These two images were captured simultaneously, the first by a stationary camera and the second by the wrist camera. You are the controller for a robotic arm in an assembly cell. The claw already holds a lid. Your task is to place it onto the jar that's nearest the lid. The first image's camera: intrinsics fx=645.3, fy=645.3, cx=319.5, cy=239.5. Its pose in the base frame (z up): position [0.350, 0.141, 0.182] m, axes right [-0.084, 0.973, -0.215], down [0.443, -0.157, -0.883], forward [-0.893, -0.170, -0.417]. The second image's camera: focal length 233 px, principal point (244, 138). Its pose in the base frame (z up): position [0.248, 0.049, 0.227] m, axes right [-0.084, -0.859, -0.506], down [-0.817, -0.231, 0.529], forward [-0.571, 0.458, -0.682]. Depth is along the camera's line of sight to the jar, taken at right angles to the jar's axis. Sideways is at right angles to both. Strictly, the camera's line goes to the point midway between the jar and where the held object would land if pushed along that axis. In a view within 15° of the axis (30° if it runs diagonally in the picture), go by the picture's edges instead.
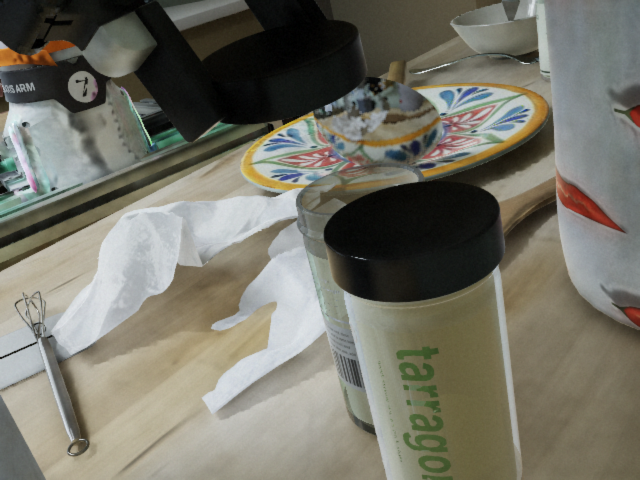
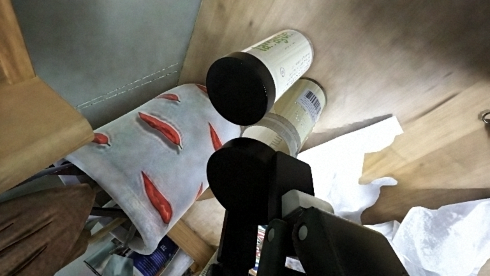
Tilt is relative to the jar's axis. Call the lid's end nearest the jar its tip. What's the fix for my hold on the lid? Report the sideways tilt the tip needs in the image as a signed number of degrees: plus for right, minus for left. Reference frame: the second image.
-3.5°
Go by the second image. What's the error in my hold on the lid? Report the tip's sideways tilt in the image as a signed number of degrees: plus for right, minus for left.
3.5°
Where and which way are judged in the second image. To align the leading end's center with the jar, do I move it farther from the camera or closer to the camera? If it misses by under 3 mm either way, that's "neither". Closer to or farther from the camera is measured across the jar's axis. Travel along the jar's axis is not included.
Farther
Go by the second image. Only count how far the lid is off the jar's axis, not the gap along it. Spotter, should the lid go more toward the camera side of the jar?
No
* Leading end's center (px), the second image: (253, 176)
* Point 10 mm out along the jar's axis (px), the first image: (353, 160)
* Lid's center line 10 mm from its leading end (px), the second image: (244, 186)
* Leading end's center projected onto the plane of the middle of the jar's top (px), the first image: (315, 209)
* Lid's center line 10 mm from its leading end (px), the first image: (277, 57)
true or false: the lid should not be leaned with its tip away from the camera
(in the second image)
true
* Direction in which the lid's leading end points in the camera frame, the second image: [0.51, -0.42, 0.75]
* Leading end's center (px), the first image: (286, 88)
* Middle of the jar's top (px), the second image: (264, 149)
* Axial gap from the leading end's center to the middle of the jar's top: 42.4 mm
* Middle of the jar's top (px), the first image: (358, 186)
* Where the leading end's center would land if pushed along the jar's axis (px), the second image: (281, 139)
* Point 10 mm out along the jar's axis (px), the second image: (258, 156)
